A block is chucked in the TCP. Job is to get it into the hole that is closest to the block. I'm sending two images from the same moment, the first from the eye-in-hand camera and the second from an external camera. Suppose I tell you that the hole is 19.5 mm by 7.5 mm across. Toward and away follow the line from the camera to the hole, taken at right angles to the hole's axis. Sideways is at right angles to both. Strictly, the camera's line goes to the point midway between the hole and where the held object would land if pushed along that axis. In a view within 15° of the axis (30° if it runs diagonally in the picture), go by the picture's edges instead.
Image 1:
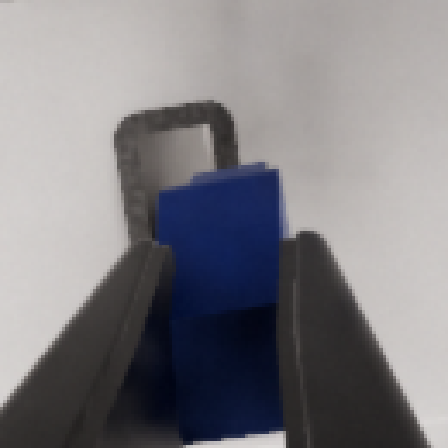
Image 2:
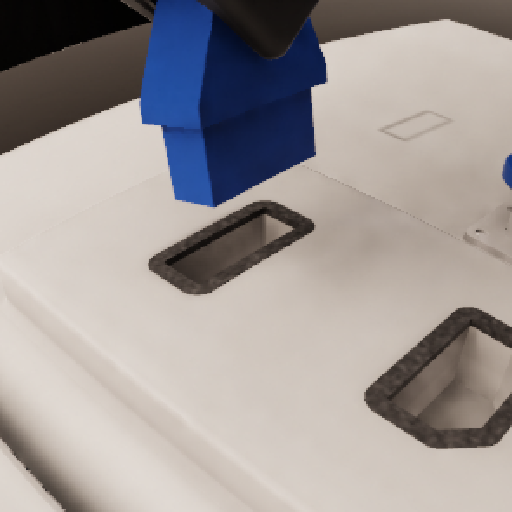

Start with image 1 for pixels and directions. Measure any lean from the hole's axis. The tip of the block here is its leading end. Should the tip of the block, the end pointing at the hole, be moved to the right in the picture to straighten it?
No
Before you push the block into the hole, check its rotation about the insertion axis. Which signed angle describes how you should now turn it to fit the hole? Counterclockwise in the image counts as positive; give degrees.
-4°
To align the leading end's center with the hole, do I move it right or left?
Left
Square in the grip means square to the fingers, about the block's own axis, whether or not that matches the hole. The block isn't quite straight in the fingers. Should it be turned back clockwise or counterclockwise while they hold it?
It should be turned back clockwise, 7 degrees.
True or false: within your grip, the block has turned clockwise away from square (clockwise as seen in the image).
False
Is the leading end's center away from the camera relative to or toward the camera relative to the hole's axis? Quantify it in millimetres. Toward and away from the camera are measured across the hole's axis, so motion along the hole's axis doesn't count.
Away, 2.4 mm
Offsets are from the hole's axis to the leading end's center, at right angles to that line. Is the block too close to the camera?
No.
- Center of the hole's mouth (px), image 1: [186, 225]
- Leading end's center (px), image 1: [247, 266]
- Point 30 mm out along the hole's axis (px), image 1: [223, 322]
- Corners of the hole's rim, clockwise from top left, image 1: [135, 134], [211, 122], [236, 311], [163, 322]
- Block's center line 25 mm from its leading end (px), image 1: [232, 370]
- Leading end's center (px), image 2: [248, 175]
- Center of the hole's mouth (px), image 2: [234, 242]
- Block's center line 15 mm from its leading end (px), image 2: [234, 54]
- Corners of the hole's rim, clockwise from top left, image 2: [162, 262], [264, 206], [301, 225], [199, 285]
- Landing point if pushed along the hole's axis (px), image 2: [248, 258]
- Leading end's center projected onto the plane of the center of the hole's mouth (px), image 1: [230, 231]
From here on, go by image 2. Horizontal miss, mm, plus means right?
1.9 mm
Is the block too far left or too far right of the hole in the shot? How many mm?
Right, 1.9 mm
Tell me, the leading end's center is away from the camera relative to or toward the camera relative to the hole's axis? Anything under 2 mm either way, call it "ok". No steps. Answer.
Toward
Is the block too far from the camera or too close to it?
Too close to the camera, by 3.9 mm.
